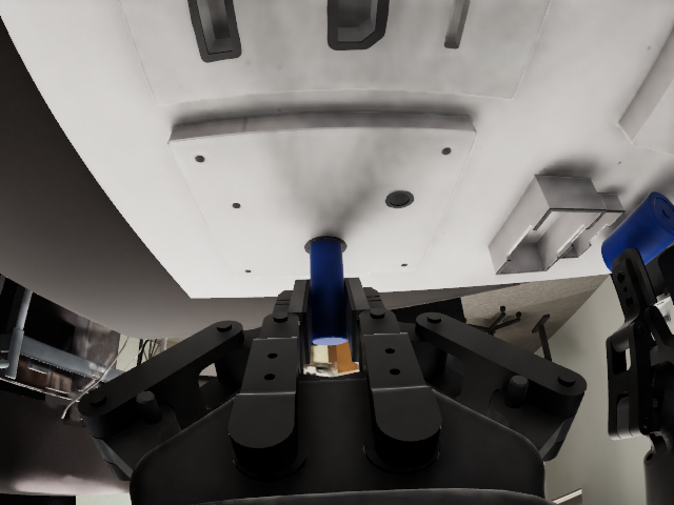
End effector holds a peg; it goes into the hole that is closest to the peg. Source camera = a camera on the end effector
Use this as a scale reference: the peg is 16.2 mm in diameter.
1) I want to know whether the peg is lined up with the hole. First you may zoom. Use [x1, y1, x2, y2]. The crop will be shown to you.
[260, 200, 450, 390]
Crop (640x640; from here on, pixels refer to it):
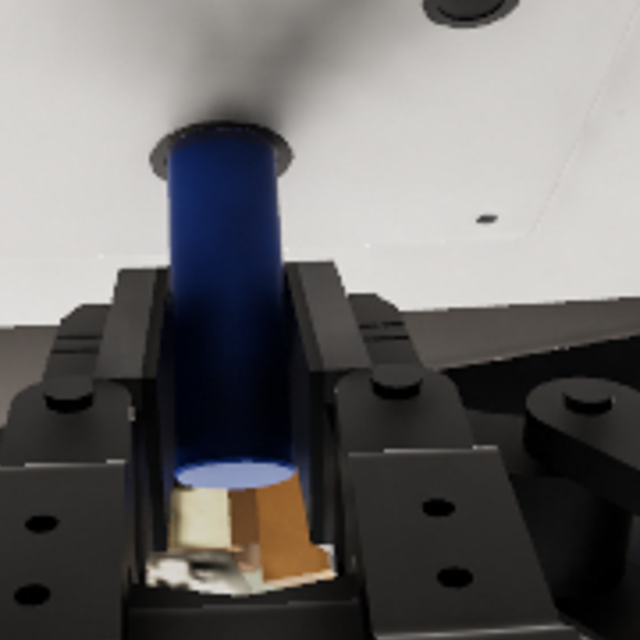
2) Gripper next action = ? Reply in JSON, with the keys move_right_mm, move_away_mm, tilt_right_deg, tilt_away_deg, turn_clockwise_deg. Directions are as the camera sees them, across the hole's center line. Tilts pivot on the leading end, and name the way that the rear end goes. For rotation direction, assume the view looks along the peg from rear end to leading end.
{"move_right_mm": 0.0, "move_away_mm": 2.6, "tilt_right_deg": 0, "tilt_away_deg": -2, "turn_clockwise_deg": 0}
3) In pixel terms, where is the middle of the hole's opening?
(221, 160)
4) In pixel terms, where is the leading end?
(221, 153)
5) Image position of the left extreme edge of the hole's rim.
(164, 162)
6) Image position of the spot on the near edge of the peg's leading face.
(220, 125)
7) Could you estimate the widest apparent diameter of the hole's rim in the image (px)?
114
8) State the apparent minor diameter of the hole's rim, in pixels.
57
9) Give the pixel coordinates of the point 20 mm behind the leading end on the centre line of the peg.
(226, 276)
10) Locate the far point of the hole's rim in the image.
(223, 187)
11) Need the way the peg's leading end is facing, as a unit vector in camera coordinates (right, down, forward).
[-0.05, -0.88, 0.47]
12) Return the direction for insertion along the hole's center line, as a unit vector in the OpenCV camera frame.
[-0.05, -0.87, 0.49]
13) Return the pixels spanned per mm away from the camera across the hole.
3.4
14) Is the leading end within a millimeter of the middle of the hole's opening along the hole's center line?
yes
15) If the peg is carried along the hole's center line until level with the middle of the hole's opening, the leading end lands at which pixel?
(221, 151)
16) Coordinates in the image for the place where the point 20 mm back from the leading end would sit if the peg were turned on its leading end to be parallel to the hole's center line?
(226, 275)
